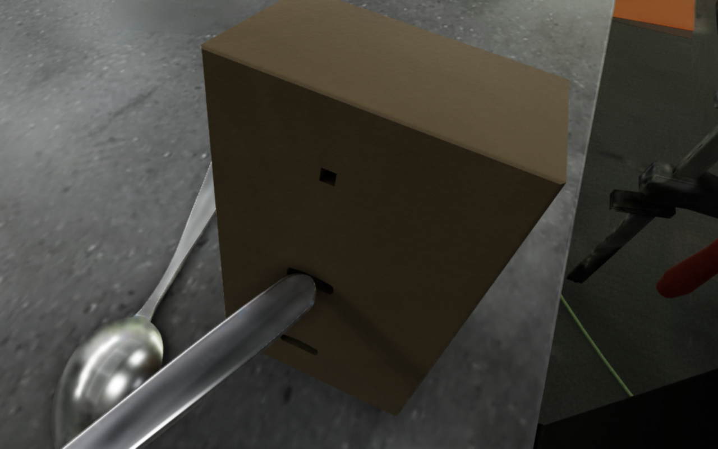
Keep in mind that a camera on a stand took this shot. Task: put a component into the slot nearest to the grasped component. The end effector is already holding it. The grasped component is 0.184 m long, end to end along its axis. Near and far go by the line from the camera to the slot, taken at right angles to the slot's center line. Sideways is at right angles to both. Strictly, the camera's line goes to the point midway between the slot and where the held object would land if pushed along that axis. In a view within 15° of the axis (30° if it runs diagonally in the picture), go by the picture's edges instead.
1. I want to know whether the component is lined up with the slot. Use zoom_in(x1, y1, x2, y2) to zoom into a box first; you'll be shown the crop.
zoom_in(150, 230, 360, 440)
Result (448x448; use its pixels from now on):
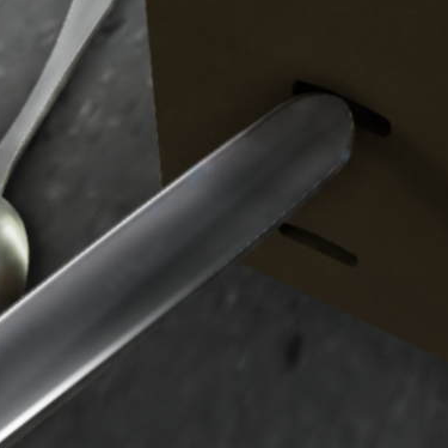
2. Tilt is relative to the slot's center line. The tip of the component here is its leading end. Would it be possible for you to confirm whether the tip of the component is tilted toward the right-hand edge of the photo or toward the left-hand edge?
It is tilted toward the right-hand edge.
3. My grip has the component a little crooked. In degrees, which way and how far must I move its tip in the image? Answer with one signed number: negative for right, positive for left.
19.3°
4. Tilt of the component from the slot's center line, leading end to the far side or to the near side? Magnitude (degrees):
Near side, 14.8°
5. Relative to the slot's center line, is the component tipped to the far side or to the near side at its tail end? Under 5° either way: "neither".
Far side
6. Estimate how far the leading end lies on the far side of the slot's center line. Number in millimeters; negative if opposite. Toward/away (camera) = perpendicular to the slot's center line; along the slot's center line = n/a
-2
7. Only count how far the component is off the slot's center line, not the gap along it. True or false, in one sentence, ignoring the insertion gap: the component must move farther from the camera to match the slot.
True, it must move farther from the camera.
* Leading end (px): (344, 105)
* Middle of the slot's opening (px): (341, 107)
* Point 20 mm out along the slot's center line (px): (257, 248)
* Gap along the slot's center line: 1 mm
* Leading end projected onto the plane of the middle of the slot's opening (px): (348, 98)
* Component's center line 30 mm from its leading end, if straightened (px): (205, 339)
